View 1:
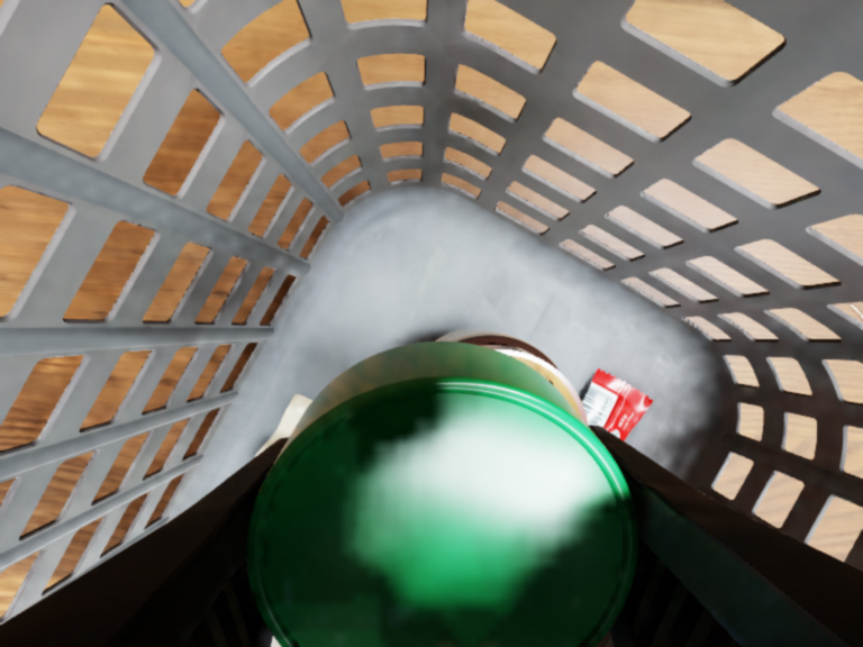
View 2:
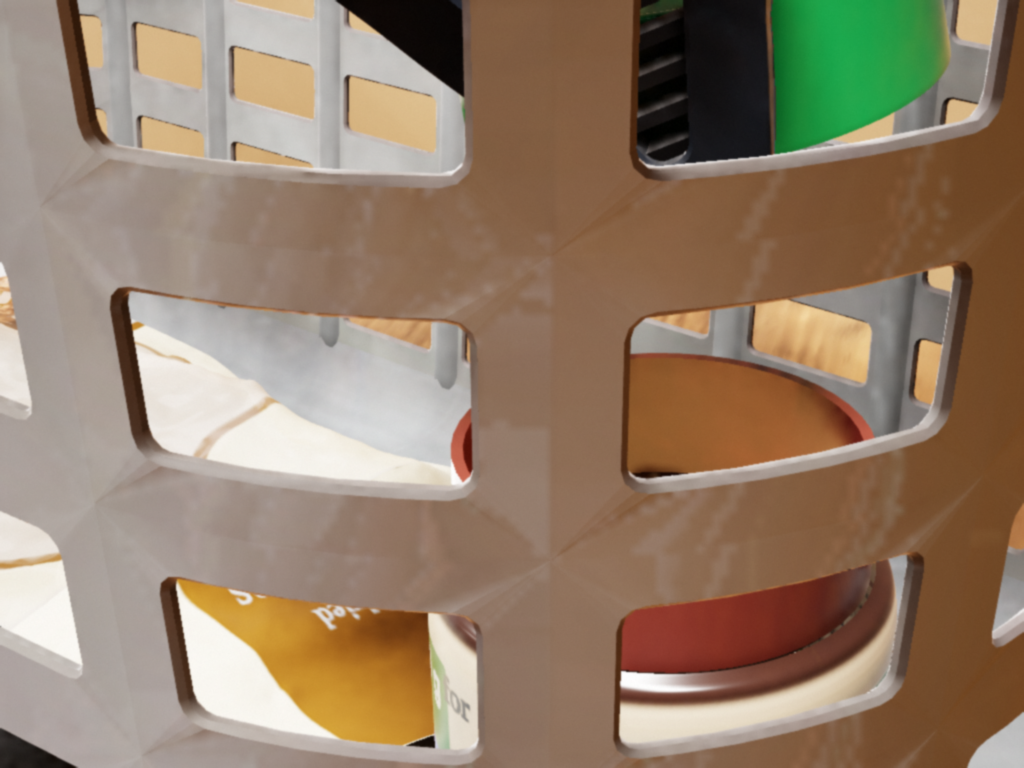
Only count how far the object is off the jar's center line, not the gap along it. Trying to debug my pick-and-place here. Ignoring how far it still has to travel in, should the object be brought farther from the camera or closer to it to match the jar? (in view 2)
Closer
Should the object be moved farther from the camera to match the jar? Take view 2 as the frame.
No
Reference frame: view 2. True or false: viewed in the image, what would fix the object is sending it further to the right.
False
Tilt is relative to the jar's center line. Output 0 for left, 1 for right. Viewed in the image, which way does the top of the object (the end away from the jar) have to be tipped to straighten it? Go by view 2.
1
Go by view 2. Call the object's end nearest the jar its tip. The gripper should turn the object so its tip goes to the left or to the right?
So the tip goes to the left.
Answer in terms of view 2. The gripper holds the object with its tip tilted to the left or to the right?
The tip is tilted to the right.
